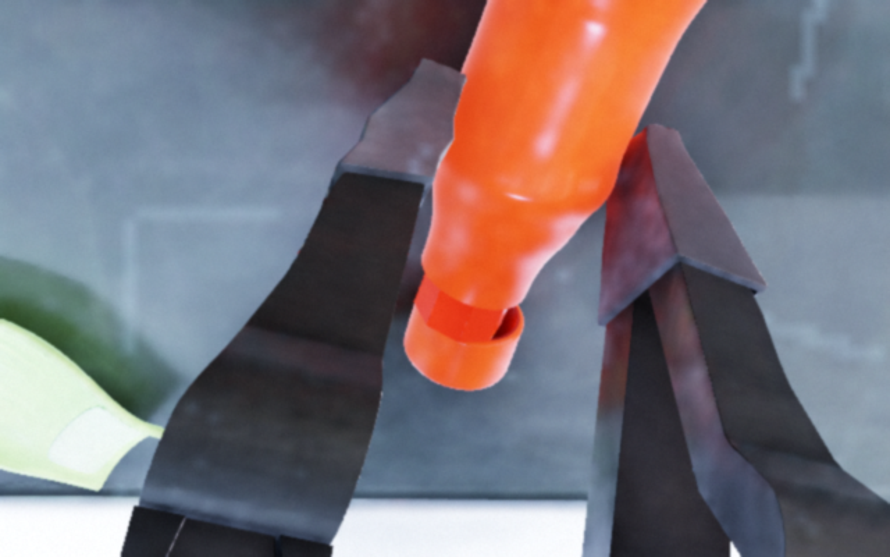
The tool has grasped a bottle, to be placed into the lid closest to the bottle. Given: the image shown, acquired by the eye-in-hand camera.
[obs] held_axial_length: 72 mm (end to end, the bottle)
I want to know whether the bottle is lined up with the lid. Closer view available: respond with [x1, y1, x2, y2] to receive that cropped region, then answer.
[170, 0, 640, 470]
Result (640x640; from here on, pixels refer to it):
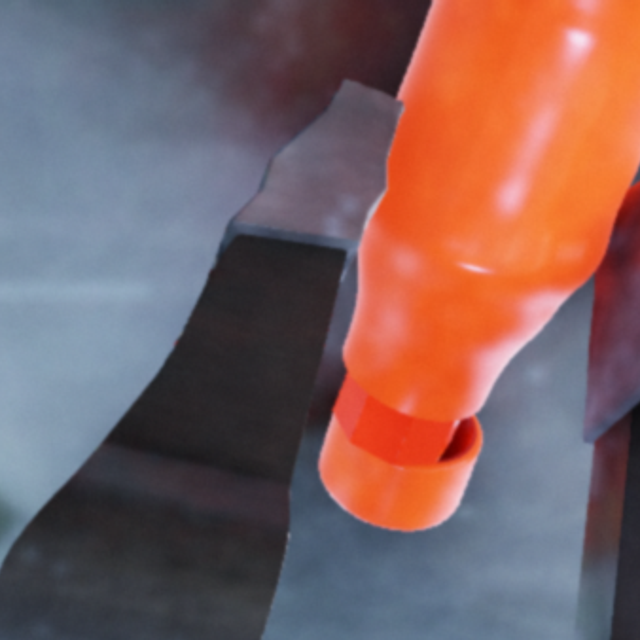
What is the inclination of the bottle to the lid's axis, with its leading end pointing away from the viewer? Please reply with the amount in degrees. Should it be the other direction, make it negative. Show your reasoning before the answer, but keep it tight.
Leading end at (391, 426)
50 mm back along its center line: (538, 82)
If it were straight, that would be at (510, 78)
The difference has a component of 6.2 px away from the viewer
At about 3.63 px/mm, that's 6.2 / 3.63 = 1.7 mm
Its tail end leans asin(1.7 / 50) = 2° that way, so its leading end points toward the viewer
Answer: -2
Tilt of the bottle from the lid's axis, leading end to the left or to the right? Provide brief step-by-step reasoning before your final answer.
Leading end at (391, 426)
50 mm back along its center line: (538, 82)
If it were straight, that would be at (510, 78)
The difference has a component of 27.4 px to the right
At about 9.2 px/mm, that's 27.4 / 9.2 = 3.0 mm
Its tail end leans asin(3.0 / 50) = 3° that way, so its leading end points to the left
Answer: Left
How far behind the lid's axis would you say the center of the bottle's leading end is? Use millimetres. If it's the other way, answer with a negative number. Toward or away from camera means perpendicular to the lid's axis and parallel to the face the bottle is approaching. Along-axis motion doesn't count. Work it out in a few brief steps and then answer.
Leading end at (391, 426), lid at (411, 417)
Gap along the axis ≈ 3.0 mm
Pushed straight in, it lands at (385, 444)
Its miss has a component of 33.9 px toward the viewer
Scale that way ≈ 4.59 px/mm
Offset = 33.9 / 4.59 = 7.4 mm
Answer: -7.4
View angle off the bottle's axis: 55°
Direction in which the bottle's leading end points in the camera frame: [-0.31, 0.77, 0.55]
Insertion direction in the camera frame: [-0.25, 0.77, 0.58]
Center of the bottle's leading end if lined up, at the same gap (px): (417, 400)
